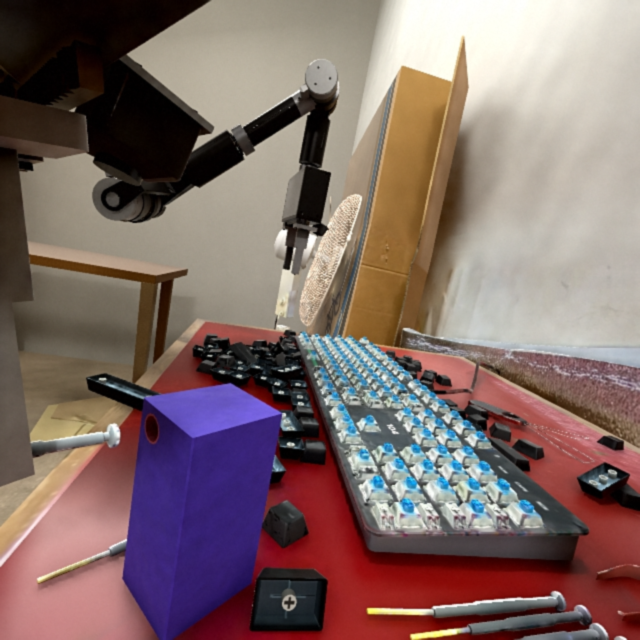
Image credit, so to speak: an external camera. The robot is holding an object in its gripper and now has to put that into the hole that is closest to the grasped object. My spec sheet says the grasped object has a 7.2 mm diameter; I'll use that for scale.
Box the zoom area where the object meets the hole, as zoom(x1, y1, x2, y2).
zoom(0, 330, 190, 520)
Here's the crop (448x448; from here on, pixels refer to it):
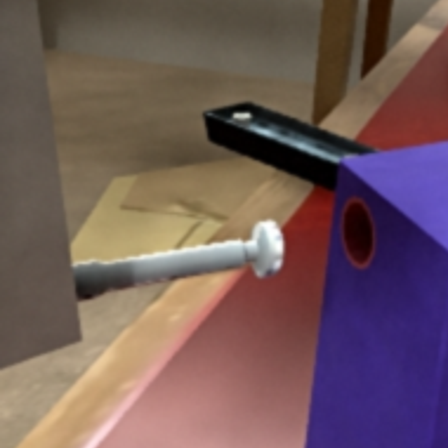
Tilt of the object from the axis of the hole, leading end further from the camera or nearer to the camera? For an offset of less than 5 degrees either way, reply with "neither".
neither
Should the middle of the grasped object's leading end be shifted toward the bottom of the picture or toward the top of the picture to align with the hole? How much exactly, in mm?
Down, 1 mm
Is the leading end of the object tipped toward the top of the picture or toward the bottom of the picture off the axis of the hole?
Down
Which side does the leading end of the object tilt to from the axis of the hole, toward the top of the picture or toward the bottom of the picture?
Down
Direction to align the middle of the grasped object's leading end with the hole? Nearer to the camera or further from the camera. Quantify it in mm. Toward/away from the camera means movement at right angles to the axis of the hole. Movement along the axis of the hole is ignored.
Further, 3 mm
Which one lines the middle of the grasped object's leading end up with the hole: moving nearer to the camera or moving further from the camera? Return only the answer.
Further
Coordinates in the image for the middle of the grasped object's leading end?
(275, 247)
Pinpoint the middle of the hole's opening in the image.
(357, 232)
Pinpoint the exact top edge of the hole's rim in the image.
(353, 201)
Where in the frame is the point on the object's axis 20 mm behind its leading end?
(92, 279)
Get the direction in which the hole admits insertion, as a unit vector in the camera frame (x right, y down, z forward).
[0.64, 0.00, 0.77]
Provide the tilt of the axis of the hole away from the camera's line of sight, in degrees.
65.2 degrees
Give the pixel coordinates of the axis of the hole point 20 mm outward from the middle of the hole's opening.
(206, 267)
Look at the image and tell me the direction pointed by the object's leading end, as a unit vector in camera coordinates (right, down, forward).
[0.66, 0.05, 0.75]
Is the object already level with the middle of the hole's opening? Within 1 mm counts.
No
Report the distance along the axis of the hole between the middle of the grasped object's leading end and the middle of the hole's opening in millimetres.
13 mm
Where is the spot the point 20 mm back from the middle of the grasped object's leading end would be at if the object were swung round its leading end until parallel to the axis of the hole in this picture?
(94, 288)
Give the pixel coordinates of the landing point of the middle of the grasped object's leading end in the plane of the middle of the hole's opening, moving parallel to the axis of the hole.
(367, 226)
